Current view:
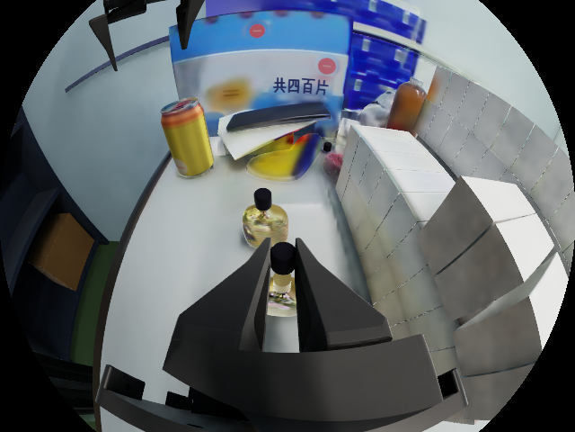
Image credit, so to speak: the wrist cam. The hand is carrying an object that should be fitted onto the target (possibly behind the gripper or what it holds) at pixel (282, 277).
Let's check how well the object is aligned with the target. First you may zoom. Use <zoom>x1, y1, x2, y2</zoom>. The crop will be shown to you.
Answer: <zoom>240, 210, 340, 310</zoom>
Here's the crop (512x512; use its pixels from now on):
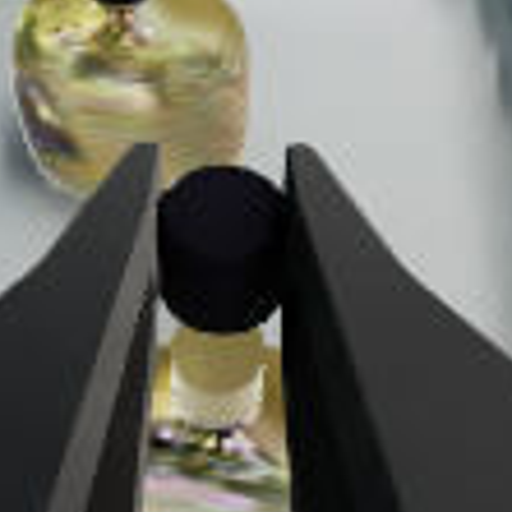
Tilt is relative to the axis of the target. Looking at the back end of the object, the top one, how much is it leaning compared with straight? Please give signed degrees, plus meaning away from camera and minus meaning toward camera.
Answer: +11°
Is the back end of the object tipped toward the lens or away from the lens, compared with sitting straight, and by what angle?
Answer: Away from the lens, 11°
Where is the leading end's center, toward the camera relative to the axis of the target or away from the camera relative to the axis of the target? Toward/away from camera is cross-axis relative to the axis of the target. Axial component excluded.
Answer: away
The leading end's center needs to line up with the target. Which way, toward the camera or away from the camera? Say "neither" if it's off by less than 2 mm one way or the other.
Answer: toward
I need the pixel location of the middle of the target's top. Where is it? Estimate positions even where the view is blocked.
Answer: [218, 349]
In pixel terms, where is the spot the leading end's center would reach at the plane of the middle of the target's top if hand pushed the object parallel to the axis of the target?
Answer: [221, 302]
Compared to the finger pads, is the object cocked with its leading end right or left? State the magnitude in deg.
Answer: 0 degrees
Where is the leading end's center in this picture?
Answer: [221, 284]
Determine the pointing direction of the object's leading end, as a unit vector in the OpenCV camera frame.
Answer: [-0.03, 0.77, 0.64]
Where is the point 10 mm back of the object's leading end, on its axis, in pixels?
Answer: [223, 231]
